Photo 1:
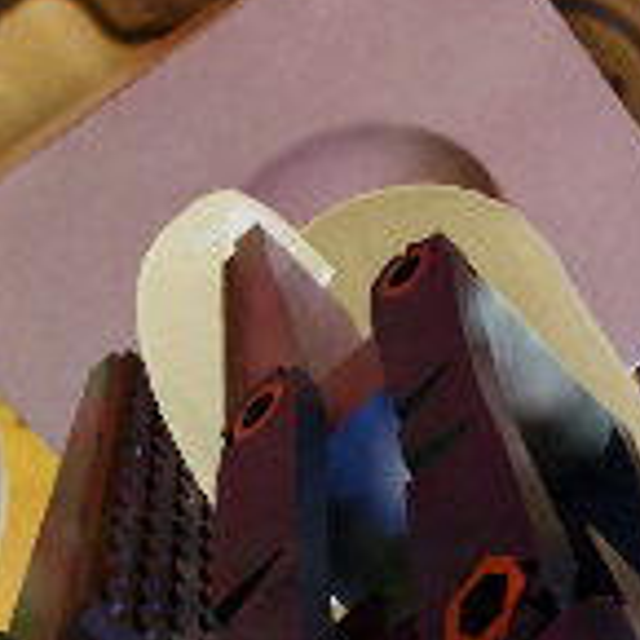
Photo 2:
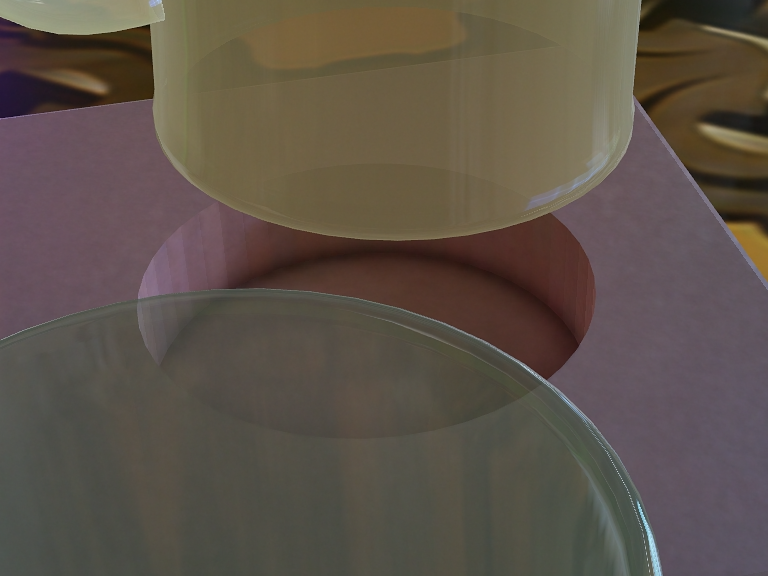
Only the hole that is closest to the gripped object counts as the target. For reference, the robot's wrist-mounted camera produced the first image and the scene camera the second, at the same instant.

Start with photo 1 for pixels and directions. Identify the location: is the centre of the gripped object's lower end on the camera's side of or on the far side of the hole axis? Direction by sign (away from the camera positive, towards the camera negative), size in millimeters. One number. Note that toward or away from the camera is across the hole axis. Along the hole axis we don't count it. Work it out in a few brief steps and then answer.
Photo 1: leading end at [408, 353], hole at [366, 278]
Photo 2: leading end at [393, 108], hole at [366, 283]
Let g be the gap along the axis, d the offset away from photo 1's camera, and s the offset to the right in photo 1
s ≈ 4.2 mm
In photo 1 it looks 18.3 mm out along the axis: 0.4 g + 0.92 d - 0.02 s = 18.3
In photo 2 it looks 28.9 mm out along the axis: 0.8 g - 0.1 d + 0.58 s = 28.9
Solving: g = 33.7 mm, d = 5.3 mm
Answer: 5.3

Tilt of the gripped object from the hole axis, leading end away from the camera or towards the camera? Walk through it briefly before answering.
If it were straight, the gripped object would be seen about 28° from end-on
It's seen about 30° from end-on
Its back end leans 30 - 28 = 2° away from the camera, so its leading end points towards the camera
Answer: towards

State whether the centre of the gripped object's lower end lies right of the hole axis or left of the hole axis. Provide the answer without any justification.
right
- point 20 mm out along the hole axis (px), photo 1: [376, 312]
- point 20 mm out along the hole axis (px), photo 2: [361, 189]
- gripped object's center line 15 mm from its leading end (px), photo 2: [394, 26]
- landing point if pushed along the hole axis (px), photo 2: [398, 271]
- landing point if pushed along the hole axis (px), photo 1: [388, 291]

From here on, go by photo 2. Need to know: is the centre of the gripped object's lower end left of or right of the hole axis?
right
